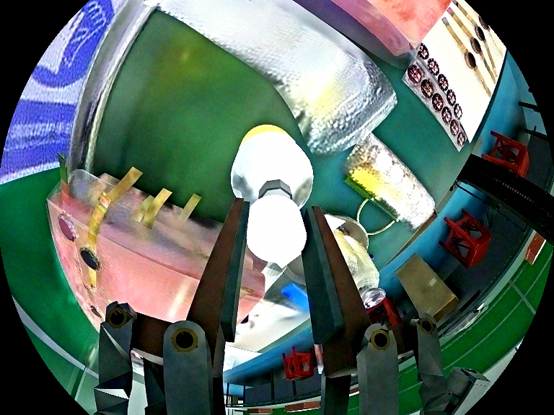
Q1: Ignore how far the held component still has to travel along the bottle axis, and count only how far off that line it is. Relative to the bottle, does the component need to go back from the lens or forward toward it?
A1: Back from the lens, 3 mm.

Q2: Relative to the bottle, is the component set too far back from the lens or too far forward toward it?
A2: Too far forward toward the lens, 3 mm.

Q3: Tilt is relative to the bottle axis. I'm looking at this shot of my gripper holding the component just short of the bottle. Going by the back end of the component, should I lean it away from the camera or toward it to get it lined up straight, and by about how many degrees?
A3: Toward the camera, 5°

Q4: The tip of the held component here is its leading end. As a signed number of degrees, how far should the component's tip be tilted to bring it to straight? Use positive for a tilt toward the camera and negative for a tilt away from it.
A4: -5°

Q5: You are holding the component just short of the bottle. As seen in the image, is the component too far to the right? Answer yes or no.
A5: No

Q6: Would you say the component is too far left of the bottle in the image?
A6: Yes
